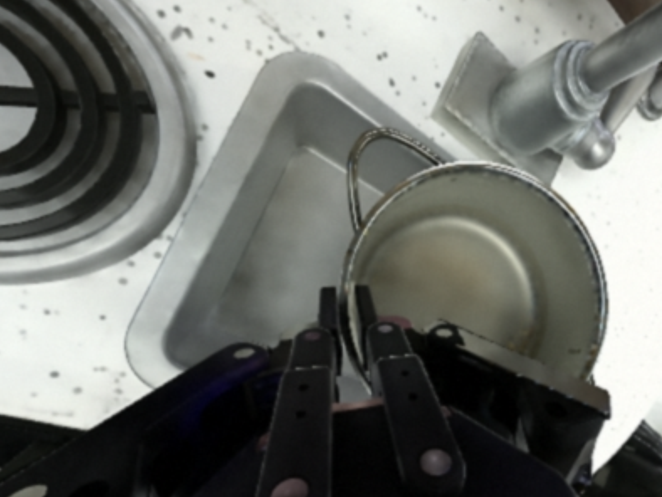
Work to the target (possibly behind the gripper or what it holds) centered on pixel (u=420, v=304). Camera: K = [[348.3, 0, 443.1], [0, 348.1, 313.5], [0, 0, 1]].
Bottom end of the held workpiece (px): [449, 306]
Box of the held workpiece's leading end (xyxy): [364, 222, 525, 390]
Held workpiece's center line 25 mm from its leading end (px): [462, 305]
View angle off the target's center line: 24°
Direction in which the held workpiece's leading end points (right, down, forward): [-0.26, 0.00, 0.96]
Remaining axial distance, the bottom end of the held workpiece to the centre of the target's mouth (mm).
Hard to tell from this far: probably 0 to 21 mm. A closer look would help.
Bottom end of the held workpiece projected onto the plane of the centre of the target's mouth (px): [440, 304]
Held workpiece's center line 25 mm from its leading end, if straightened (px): [470, 312]
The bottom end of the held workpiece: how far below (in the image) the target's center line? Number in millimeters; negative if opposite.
-3
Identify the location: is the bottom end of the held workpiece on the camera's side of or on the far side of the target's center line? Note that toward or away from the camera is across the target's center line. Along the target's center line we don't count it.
Far side
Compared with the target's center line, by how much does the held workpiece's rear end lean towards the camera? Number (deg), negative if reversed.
13
